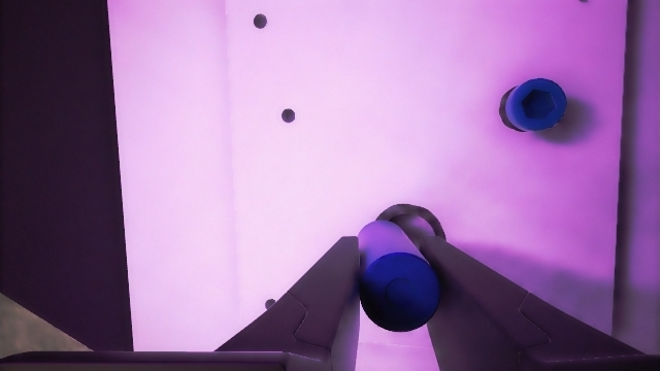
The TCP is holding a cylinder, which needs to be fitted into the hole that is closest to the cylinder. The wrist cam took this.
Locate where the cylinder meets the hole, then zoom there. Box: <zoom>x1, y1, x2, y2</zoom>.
<zoom>290, 140, 510, 360</zoom>
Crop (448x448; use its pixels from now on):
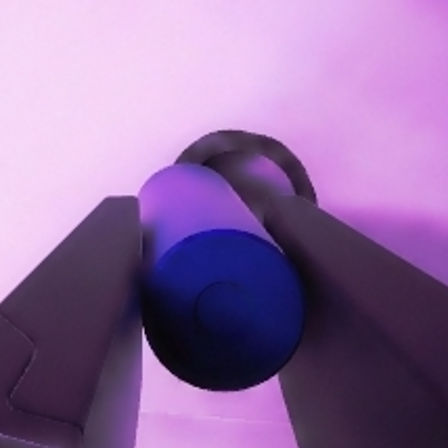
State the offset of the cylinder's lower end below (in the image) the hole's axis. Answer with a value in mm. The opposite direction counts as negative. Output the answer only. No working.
+1.3
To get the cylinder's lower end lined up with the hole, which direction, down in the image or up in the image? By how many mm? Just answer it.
Up, 1.3 mm
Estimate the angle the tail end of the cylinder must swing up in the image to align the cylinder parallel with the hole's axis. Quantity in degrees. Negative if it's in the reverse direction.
-4
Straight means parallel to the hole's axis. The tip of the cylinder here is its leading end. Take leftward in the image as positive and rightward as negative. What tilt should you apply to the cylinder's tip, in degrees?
-10°
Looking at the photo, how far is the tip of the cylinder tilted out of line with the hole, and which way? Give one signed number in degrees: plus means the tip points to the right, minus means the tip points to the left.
-10°
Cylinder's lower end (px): (186, 215)
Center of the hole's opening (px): (238, 206)
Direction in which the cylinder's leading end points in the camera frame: [0.04, -0.05, 1.00]
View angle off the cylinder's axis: 11°
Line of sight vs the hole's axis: 14°
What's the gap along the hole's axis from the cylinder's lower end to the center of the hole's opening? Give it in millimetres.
Unclear when looking along the axis: probably 0 to 14 mm. A look from the side would help.
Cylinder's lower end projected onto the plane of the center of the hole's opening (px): (187, 212)
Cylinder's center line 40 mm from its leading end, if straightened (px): (143, 308)
